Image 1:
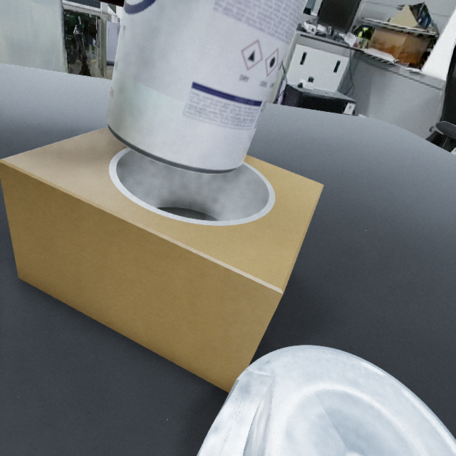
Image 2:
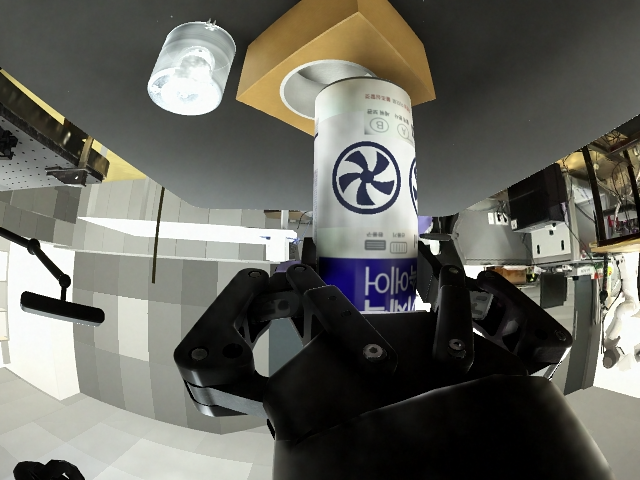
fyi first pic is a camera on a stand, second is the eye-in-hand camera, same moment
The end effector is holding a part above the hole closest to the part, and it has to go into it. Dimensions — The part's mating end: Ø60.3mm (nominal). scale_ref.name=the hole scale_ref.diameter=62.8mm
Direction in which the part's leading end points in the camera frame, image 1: [-0.34, 0.80, 0.49]
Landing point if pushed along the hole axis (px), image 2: (362, 93)
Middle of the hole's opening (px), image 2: (331, 95)
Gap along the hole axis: 5.9 mm
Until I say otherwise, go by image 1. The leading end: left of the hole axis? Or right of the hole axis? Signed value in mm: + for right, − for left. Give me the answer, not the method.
-10.4
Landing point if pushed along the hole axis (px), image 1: (175, 154)
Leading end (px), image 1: (177, 142)
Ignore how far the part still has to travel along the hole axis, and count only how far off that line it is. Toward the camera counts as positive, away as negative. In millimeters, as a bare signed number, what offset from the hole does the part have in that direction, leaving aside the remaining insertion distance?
-17.0
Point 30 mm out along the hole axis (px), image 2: (331, 133)
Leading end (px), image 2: (362, 100)
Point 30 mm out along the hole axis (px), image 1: (211, 102)
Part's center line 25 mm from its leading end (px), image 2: (364, 135)
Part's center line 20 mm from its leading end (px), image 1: (189, 97)
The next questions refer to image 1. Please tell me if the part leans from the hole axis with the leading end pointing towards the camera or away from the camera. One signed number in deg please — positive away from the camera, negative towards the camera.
-3
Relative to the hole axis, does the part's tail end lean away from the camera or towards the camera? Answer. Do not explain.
Away
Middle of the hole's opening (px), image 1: (196, 176)
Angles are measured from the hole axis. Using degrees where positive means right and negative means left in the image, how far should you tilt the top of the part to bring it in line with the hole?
-6°
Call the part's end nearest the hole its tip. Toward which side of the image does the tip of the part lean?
Left
